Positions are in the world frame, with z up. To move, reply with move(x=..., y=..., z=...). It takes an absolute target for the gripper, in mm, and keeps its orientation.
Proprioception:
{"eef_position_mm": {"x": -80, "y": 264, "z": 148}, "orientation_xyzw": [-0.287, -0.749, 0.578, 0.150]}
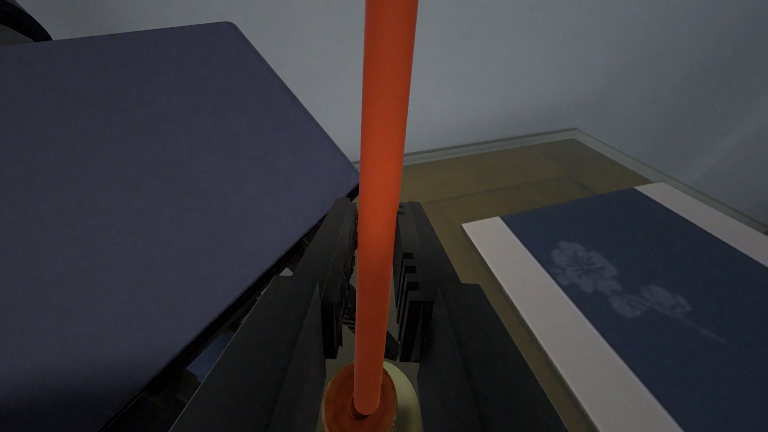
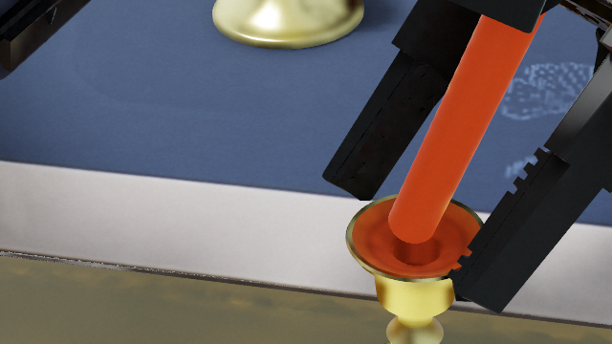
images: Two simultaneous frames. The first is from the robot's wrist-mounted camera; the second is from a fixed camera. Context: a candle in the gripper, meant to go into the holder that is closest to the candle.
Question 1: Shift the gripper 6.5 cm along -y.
move(x=-80, y=199, z=148)
